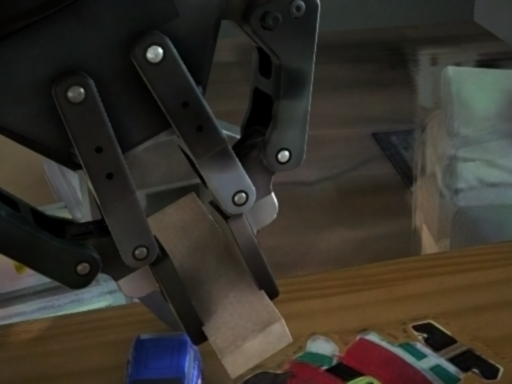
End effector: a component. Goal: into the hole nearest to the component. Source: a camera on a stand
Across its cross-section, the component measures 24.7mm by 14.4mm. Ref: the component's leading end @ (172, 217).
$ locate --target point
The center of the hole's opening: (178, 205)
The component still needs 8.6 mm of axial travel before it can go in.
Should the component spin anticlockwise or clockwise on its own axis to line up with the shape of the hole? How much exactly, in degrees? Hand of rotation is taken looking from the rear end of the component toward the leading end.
21° clockwise

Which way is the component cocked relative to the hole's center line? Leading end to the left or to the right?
left

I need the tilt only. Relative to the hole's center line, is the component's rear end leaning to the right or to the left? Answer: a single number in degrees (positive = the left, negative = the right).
-5

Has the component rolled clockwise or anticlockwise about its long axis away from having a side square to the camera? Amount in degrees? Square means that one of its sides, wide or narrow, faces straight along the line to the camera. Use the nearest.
3° clockwise

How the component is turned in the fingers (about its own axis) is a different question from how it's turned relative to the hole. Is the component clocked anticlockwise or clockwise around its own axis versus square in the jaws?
anticlockwise

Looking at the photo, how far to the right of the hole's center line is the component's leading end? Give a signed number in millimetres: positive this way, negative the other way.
-5.6

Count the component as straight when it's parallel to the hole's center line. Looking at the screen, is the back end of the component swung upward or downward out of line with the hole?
downward

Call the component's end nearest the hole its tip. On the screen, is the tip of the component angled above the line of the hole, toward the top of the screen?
Yes

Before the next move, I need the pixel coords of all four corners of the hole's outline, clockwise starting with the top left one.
(145, 193), (208, 180), (211, 216), (149, 230)

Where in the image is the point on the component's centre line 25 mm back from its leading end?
(197, 256)

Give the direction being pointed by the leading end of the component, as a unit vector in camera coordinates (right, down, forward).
[-0.46, -0.57, 0.68]

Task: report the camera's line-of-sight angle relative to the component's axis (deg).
45

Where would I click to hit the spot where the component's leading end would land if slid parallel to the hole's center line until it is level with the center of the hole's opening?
(165, 209)
